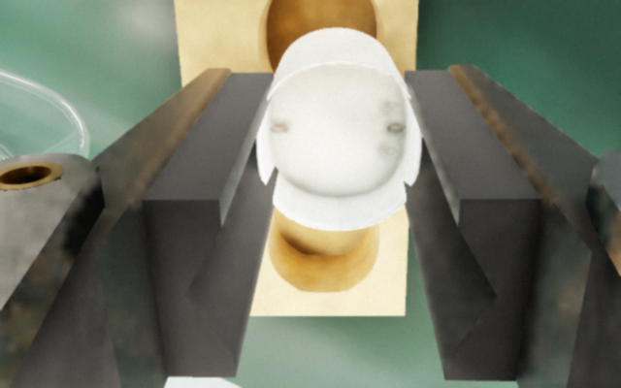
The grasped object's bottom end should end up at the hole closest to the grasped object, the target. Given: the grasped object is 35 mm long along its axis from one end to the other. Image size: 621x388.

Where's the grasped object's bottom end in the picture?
(335, 97)
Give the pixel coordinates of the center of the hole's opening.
(321, 50)
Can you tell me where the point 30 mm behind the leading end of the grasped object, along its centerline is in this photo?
(338, 142)
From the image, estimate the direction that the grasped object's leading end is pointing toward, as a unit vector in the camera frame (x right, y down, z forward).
[0.02, -0.41, 0.91]
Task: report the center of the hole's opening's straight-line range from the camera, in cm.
14.0 cm
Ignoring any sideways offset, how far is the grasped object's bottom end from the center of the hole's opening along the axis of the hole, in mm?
Can't tell exactly from nearly end-on: about 2 to 17 mm. A side view would settle it.
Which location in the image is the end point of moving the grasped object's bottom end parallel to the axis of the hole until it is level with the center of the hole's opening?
(335, 90)
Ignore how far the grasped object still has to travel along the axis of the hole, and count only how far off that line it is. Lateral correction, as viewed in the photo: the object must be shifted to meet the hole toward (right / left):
Left
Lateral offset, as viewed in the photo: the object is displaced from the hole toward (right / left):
Right
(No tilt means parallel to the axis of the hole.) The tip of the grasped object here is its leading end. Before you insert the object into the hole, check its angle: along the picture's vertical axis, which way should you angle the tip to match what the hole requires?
Down
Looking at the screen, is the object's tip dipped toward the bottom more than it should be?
No
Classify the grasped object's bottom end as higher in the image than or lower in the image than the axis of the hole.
Lower
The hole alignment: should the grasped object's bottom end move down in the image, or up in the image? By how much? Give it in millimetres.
Up, 9.0 mm
